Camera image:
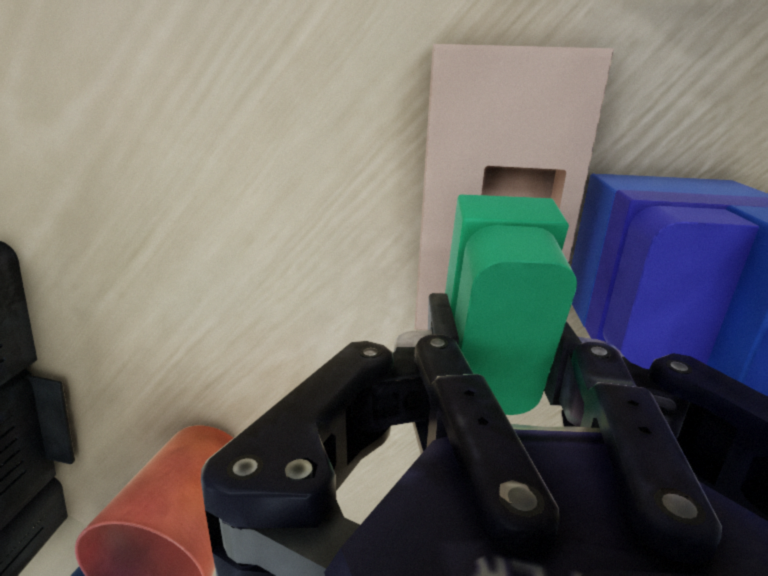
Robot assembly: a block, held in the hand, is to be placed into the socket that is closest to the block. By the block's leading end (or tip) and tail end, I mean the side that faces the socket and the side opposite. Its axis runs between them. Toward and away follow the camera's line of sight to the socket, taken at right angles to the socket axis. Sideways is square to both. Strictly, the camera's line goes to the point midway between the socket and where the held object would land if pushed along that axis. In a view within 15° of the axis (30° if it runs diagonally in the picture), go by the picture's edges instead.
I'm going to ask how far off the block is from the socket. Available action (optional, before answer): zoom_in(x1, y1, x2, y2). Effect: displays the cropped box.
zoom_in(320, 110, 630, 420)
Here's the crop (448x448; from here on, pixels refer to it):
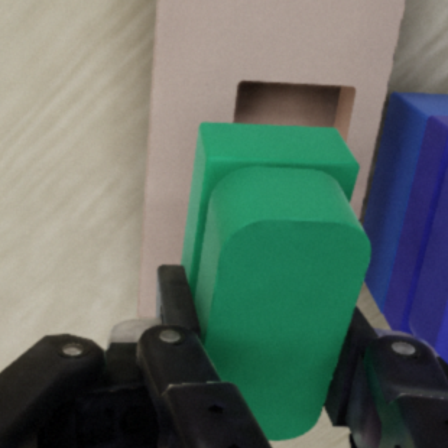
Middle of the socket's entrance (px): [280, 190]
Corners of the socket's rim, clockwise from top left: [237, 80], [356, 86], [318, 289], [214, 280]
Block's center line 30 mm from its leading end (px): [266, 316]
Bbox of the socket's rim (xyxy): [214, 80, 356, 289]
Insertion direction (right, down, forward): [0.13, -0.41, 0.90]
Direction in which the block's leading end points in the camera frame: [0.05, -0.57, 0.82]
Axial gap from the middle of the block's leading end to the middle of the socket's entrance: 40 mm
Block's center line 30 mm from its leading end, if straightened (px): [257, 295]
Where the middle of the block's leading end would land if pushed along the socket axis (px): [236, 189]
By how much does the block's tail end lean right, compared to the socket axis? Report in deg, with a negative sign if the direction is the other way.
1
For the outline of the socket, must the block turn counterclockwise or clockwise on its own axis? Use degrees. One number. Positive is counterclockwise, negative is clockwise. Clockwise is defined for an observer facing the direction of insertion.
1
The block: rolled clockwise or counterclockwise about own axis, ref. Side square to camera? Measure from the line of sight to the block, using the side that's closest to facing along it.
Clockwise
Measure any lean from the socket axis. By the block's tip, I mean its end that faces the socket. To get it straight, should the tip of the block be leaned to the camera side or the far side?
Lean it 11° to the far side.
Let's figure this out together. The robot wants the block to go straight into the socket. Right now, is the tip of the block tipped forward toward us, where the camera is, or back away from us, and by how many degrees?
Forward toward us, 11 degrees.
